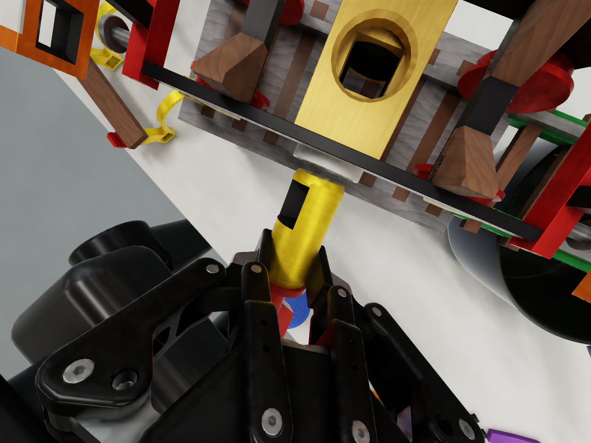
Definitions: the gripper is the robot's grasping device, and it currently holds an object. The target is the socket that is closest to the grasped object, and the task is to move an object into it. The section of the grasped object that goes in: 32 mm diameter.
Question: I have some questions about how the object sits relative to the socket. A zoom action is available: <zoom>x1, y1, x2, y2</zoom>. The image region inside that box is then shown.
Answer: <zoom>230, 110, 470, 350</zoom>
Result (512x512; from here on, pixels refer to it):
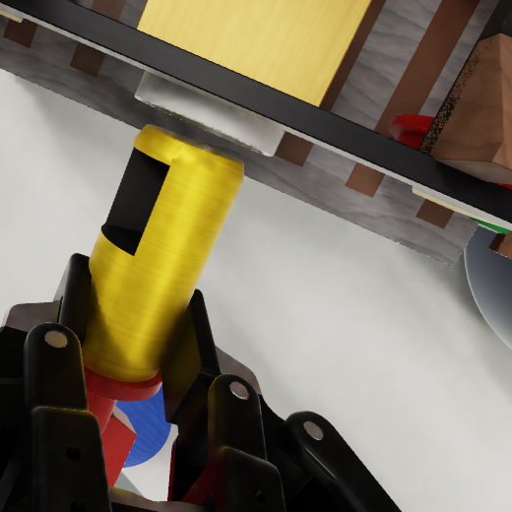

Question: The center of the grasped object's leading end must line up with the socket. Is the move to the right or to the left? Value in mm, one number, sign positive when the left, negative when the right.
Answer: 0.0

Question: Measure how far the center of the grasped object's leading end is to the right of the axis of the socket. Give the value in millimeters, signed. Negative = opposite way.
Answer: 0.0

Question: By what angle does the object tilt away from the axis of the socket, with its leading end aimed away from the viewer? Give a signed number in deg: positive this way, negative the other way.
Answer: -2

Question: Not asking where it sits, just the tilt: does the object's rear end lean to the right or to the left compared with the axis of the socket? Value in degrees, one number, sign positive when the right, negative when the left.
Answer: 2

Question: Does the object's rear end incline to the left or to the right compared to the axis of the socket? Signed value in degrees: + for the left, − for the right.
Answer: -2
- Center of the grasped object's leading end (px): (195,143)
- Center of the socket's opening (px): (203,126)
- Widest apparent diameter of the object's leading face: 109 px
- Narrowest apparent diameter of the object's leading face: 6 px
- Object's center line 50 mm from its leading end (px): (130,301)
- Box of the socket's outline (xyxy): [145, 100, 262, 151]
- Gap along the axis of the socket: 5.0 mm
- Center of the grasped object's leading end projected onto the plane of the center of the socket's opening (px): (203,125)
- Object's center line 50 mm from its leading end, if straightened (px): (125,301)
